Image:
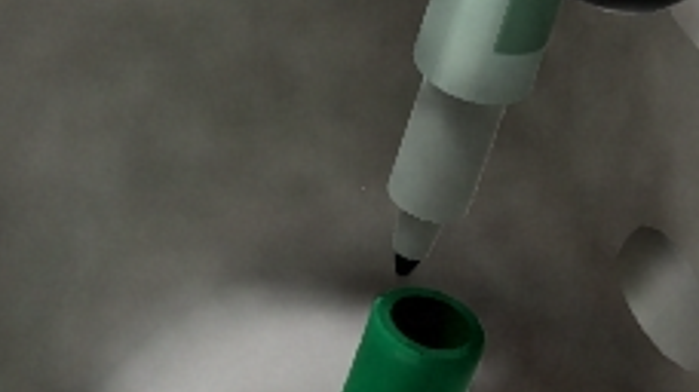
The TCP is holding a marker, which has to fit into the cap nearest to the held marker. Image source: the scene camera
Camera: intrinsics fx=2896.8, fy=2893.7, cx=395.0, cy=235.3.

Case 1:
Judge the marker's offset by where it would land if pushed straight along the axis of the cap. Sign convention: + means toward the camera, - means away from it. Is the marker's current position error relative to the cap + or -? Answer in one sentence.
The error is +.
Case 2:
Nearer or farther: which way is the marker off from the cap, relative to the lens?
Nearer
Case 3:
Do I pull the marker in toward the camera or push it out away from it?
Push it out away from the camera, 1.3 mm.
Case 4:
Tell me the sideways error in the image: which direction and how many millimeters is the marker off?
Left, 3.7 mm
